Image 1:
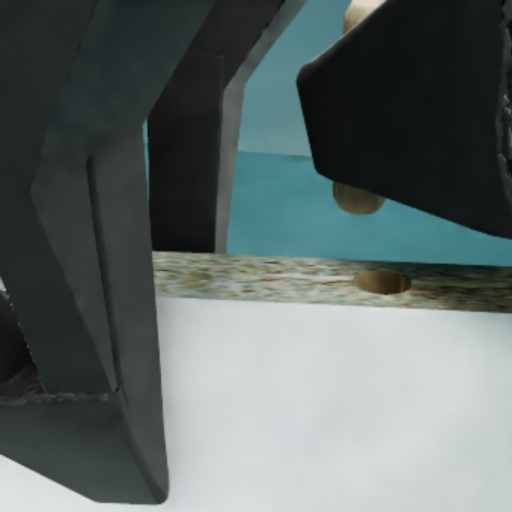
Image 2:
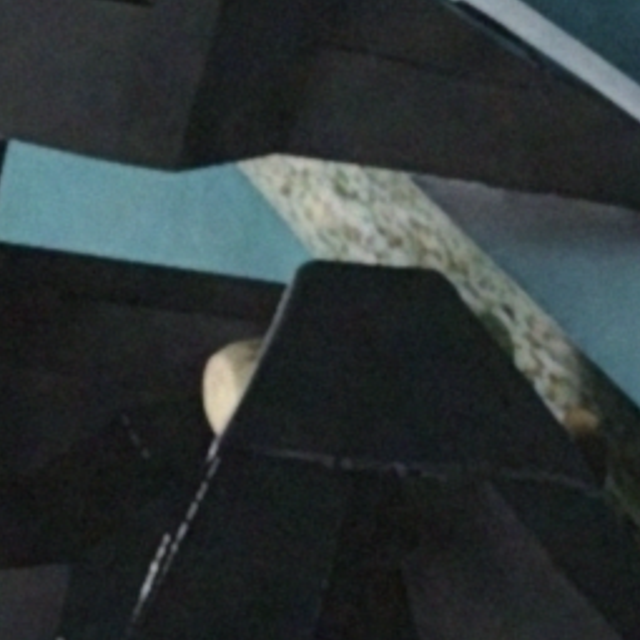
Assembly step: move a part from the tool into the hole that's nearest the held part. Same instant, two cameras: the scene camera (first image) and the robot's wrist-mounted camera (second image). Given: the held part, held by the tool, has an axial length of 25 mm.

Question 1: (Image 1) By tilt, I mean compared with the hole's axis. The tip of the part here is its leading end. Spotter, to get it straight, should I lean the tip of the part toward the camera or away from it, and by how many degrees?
Toward the camera, 9.0°
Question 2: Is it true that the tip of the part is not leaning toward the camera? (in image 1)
Yes
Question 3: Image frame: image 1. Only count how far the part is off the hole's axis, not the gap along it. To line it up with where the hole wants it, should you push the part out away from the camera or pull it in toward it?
Pull in
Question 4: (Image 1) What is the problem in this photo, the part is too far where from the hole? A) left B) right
A
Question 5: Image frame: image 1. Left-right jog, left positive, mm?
-3.7 mm
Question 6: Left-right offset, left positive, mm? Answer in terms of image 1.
3.7 mm
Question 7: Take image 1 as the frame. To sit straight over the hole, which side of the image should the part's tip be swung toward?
Right
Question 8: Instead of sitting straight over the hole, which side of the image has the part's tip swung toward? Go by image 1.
Left
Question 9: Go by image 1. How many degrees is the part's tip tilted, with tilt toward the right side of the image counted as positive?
-3.8°
